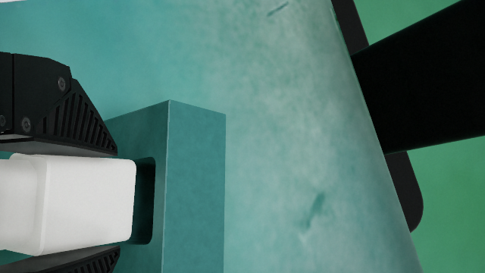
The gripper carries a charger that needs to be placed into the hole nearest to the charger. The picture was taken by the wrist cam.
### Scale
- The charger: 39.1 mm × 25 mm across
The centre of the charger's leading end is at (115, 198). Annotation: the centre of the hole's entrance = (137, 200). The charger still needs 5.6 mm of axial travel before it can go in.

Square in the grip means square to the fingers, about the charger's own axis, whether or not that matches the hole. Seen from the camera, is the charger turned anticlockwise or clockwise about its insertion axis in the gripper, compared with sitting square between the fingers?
Clockwise
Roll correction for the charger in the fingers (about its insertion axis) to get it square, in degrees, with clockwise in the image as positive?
-8°
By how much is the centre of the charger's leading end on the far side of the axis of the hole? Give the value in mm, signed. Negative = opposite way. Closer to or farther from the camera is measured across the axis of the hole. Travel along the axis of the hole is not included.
11
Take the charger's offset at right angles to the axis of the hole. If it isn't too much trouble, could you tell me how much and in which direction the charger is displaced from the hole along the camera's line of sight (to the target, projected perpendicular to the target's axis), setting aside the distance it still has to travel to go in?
11 mm away from the camera
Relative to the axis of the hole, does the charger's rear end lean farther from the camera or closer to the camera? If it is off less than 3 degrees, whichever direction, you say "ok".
closer
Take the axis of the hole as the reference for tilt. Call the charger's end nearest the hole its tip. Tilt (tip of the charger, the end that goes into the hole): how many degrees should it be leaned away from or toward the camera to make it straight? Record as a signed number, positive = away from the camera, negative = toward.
-17°
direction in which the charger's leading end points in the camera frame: [0.45, 0.08, 0.89]
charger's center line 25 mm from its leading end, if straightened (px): (66, 194)
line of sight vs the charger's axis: 42 degrees
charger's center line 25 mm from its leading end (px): (76, 200)
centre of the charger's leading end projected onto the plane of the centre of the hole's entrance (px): (125, 199)
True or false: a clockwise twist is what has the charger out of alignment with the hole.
True
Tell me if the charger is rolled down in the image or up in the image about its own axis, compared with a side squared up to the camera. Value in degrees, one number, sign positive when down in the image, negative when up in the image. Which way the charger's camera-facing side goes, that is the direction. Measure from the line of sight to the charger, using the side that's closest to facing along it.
7
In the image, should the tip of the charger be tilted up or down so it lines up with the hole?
down
